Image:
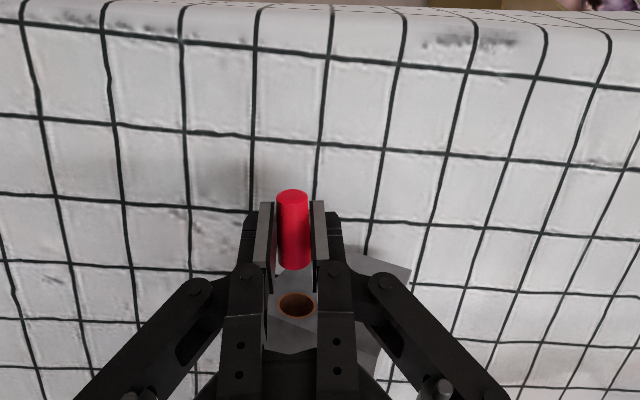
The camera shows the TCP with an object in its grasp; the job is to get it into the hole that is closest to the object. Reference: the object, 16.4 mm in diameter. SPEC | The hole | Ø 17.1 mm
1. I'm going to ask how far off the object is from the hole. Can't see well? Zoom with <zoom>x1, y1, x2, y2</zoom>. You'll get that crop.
<zoom>180, 170, 380, 370</zoom>
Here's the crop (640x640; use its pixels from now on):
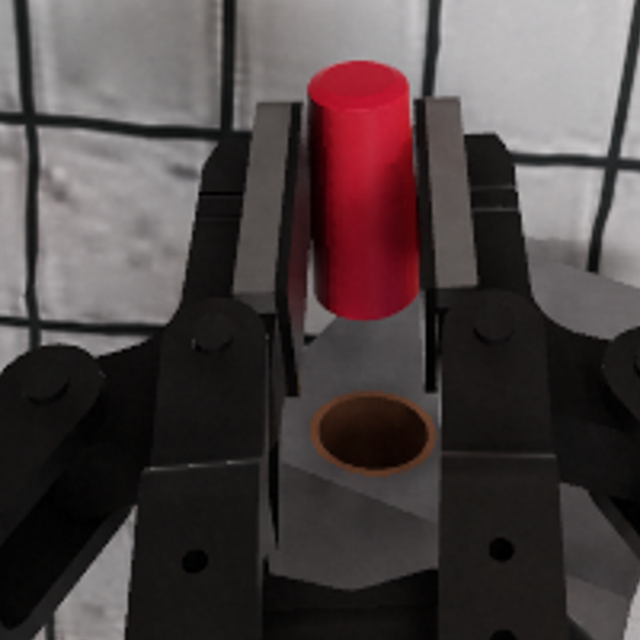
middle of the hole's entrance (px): [373, 431]
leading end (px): [366, 286]
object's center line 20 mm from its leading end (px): [362, 179]
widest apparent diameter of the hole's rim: 110 px
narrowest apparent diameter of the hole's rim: 73 px
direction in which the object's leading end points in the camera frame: [0.00, 0.86, 0.52]
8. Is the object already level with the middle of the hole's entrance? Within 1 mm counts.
no
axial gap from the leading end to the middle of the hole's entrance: 23.0 mm
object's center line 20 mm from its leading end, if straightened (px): [376, 171]
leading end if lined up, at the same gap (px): [384, 309]
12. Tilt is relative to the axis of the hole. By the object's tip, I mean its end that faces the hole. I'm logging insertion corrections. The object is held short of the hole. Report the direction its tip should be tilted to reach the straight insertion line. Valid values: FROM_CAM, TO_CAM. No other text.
TO_CAM
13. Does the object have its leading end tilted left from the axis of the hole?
no
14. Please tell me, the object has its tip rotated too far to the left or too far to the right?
Too far to the right.
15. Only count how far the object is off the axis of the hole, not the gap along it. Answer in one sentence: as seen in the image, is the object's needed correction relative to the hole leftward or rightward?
Its needed correction is rightward.
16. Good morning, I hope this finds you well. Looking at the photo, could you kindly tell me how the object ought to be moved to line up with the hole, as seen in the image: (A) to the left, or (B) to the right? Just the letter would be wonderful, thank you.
B
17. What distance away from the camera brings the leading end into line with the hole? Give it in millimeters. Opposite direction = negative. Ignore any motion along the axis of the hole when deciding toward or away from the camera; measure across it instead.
-5.5
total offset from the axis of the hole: 6.2 mm
